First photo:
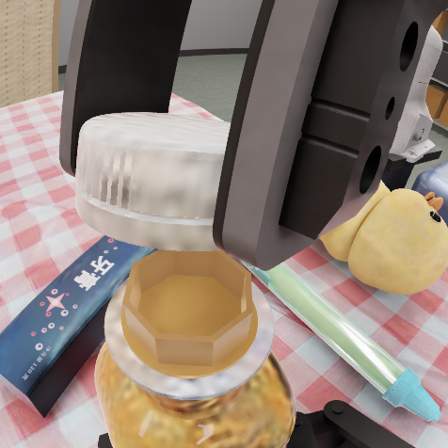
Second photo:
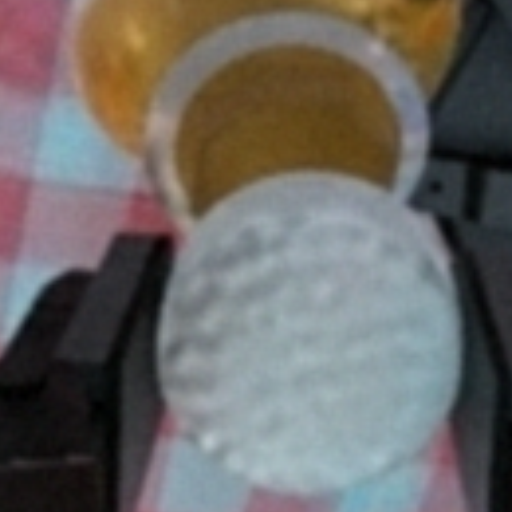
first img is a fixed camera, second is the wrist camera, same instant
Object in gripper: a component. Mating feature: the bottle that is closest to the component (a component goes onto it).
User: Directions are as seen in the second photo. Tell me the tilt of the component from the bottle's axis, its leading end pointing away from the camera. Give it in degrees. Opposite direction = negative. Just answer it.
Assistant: 14
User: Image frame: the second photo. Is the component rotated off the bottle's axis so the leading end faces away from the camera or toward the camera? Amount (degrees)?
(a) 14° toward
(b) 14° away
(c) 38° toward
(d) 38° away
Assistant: b
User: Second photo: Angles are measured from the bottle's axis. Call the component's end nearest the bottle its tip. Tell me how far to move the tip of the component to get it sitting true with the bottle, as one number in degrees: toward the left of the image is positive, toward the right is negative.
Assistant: 5°
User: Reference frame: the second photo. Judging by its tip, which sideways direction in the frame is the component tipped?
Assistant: Right
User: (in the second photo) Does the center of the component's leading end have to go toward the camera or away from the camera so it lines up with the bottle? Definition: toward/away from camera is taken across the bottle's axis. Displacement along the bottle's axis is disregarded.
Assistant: toward
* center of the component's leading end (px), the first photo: [178, 204]
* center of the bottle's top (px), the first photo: [189, 286]
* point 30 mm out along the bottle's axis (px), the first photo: [195, 163]
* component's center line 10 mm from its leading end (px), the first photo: [185, 147]
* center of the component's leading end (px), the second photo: [311, 309]
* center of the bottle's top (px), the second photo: [295, 185]
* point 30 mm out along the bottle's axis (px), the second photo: [319, 320]
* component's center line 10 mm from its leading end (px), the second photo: [310, 344]
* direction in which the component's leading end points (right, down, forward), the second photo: [0.00, -0.17, 0.99]
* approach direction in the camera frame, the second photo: [-0.12, -0.39, 0.91]
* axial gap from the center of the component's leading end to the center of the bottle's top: 23 mm
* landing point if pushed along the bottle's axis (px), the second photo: [294, 207]
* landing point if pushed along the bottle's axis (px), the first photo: [178, 295]
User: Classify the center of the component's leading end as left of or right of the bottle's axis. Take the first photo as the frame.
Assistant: left
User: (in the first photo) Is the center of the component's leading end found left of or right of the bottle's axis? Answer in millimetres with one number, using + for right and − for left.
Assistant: -2
